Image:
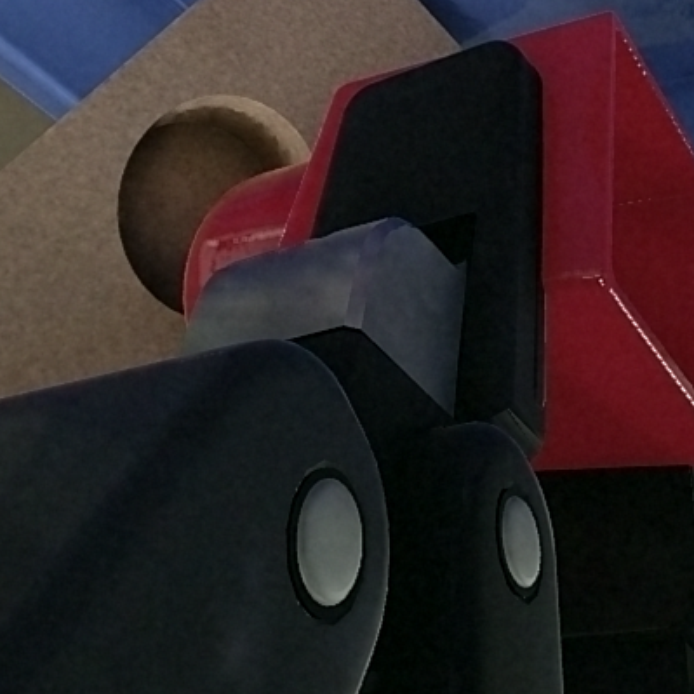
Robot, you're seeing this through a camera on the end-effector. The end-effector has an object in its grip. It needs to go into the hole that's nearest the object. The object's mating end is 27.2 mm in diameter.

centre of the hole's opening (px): x=227, y=201
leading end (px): x=244, y=289
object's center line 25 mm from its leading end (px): x=407, y=263
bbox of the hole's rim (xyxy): [117, 94, 322, 321]
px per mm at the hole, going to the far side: 6.6
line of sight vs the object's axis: 47.3°
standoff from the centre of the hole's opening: 1.20 cm
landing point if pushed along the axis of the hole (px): x=207, y=301
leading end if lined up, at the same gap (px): x=263, y=183
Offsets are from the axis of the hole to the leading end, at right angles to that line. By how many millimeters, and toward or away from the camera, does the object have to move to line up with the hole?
6.9 mm away from the camera.
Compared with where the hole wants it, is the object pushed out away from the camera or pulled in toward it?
Pulled in
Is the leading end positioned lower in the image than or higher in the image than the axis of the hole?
lower
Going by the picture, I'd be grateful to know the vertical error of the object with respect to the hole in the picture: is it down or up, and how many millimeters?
Down, 11.5 mm
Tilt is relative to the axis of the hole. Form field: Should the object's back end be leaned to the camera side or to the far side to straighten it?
The back end should be leaned 21.6° to the camera side.
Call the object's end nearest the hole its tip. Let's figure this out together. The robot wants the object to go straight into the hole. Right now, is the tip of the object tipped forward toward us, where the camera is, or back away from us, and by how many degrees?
Forward toward us, 21.6 degrees.
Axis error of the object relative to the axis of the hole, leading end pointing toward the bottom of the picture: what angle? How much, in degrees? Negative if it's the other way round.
-8.9
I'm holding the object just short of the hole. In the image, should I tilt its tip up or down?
Down
